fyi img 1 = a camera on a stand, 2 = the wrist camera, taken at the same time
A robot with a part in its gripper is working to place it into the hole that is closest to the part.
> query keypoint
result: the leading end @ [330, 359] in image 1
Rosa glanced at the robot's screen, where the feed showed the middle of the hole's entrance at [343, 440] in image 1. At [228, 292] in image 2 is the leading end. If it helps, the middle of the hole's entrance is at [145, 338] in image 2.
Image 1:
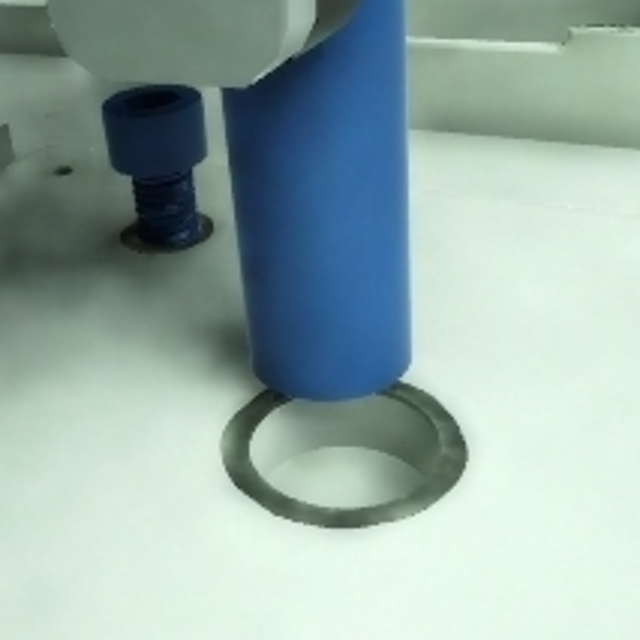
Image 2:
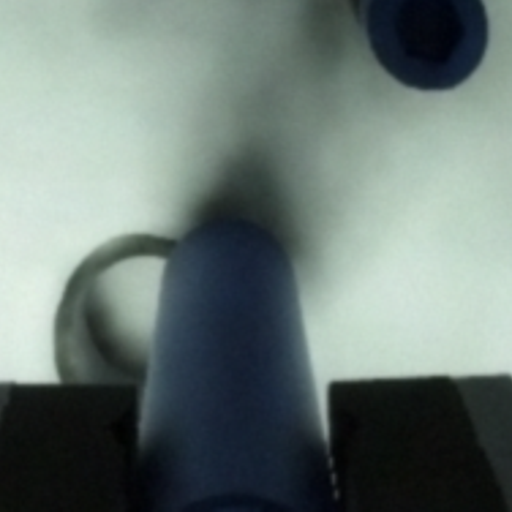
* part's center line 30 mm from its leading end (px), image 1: [312, 59]
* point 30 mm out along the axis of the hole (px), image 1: [334, 121]
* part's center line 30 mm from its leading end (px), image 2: [231, 460]
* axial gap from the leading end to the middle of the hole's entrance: 1.2 mm
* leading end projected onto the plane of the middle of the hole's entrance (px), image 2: [228, 287]
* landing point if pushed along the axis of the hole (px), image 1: [331, 369]

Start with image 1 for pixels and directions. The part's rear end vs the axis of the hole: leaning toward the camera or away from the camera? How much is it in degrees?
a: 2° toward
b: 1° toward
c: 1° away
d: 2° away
d

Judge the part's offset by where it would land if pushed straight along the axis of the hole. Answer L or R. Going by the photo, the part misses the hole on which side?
L

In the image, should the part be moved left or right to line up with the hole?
Right

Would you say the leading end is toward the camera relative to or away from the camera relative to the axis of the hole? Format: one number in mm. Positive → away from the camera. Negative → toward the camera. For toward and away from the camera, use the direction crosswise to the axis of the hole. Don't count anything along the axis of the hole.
11.1

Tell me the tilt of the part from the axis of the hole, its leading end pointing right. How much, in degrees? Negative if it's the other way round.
1
